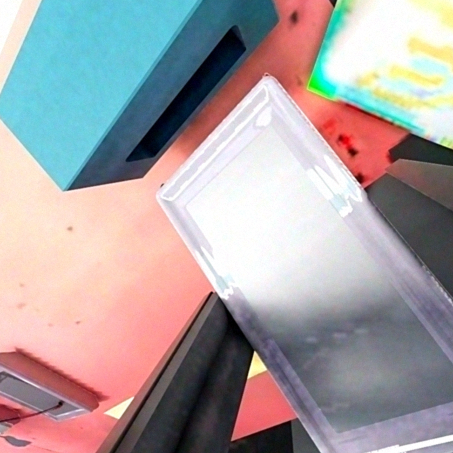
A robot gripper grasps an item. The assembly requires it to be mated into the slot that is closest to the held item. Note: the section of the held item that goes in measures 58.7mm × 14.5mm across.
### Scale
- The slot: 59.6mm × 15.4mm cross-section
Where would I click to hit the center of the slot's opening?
[184, 105]
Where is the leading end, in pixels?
[208, 136]
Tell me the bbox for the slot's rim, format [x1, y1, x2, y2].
[125, 26, 246, 160]
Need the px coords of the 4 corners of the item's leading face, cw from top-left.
[263, 70], [269, 76], [167, 185], [158, 185]
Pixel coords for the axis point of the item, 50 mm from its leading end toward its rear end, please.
[291, 252]
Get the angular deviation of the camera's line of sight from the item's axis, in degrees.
61.4°
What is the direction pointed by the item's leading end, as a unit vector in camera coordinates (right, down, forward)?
[-0.58, -0.81, 0.13]
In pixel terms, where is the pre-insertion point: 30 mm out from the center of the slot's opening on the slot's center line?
[238, 171]
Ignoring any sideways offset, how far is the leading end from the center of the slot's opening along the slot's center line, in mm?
13.5 mm
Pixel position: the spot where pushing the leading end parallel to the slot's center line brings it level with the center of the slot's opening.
[183, 106]
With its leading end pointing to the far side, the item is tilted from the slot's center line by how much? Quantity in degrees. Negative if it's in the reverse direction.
9.8
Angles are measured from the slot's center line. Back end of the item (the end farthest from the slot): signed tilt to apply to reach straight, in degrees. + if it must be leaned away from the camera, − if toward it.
9.8°
